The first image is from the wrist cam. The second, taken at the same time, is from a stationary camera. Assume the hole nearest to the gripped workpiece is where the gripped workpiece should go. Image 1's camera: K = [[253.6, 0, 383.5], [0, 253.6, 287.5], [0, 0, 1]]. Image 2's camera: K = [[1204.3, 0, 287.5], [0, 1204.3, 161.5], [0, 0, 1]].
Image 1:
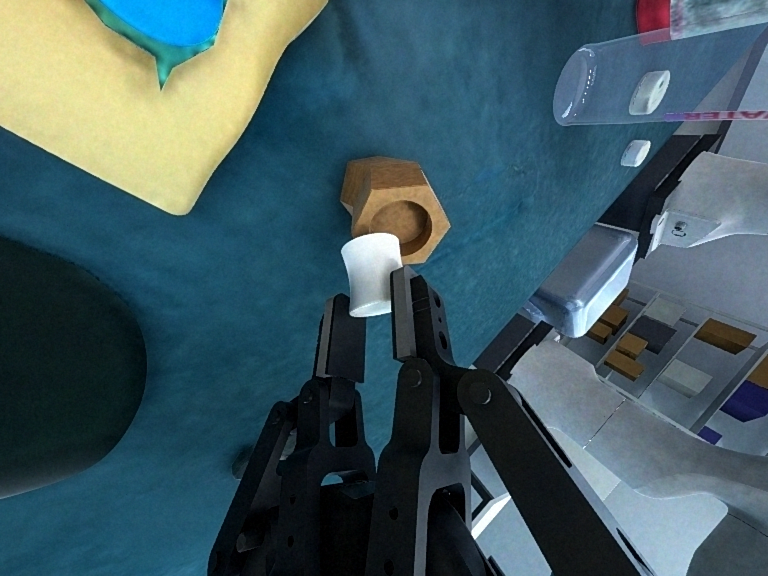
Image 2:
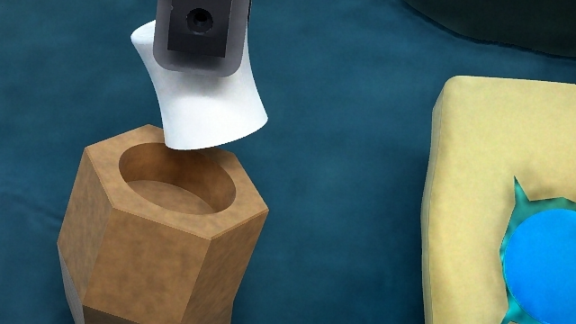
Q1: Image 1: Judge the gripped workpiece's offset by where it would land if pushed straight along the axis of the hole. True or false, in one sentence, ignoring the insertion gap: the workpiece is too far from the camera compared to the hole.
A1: True, it is too far from the camera.
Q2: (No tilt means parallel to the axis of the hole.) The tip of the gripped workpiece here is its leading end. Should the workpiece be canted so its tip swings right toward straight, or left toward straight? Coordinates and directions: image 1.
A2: Right
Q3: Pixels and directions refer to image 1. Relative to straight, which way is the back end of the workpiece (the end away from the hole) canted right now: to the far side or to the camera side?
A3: Far side
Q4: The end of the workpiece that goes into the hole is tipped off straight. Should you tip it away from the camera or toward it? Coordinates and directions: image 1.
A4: away
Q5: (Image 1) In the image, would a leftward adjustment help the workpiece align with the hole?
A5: No
